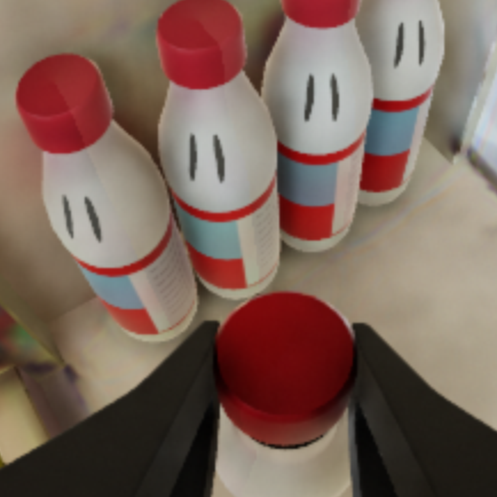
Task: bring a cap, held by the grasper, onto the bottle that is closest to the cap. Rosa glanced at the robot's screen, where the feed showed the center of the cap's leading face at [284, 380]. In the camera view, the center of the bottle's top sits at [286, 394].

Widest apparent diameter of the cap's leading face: 137 px
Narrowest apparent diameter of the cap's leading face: 125 px
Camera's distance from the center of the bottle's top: 11.9 cm
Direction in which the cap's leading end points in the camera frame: [0.03, 0.68, 0.73]
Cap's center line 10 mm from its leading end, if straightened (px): [284, 365]
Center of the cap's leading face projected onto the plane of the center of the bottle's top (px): [284, 384]
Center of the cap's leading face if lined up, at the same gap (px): [286, 391]
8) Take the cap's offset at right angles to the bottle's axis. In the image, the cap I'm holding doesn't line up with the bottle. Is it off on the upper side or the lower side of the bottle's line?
upper
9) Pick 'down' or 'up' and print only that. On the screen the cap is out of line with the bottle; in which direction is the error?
up
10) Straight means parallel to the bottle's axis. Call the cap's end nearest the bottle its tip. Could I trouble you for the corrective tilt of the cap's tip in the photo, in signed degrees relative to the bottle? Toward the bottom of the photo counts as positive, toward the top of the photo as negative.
-4.8°
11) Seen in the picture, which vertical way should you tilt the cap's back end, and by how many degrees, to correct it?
Down, 4.8°
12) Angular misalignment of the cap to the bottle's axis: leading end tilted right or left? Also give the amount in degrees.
Left, 0.8 degrees
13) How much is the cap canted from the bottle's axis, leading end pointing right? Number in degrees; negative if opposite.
-0.8
